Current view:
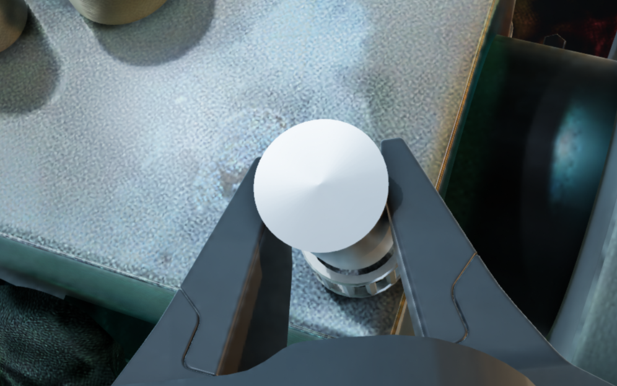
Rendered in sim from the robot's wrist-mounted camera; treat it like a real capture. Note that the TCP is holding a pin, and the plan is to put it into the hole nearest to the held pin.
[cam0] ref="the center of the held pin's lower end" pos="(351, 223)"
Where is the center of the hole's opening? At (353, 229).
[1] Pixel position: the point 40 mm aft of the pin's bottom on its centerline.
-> (325, 190)

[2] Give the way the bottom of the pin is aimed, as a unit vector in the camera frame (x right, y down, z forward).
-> [0.16, 0.18, 0.97]

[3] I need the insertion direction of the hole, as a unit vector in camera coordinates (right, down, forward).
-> [0.14, 0.33, 0.93]

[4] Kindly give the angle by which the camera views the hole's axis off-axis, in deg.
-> 17°

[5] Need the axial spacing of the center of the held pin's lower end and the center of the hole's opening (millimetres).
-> 6.0 mm

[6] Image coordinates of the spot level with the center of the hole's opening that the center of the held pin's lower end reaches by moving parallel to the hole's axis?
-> (353, 231)

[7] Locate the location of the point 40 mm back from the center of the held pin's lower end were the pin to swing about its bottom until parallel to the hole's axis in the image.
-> (330, 153)

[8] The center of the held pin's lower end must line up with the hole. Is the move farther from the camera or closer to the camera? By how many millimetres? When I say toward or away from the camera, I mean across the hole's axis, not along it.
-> Farther, 0.3 mm

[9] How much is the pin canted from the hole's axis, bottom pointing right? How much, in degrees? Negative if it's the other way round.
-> 4

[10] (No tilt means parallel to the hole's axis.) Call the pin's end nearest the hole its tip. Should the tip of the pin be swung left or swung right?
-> It should be swung left.

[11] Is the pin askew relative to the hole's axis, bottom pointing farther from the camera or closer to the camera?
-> Farther

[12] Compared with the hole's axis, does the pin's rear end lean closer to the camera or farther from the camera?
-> Closer

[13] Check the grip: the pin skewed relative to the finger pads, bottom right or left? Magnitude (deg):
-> 0°

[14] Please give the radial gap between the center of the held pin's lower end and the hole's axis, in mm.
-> 0.3 mm
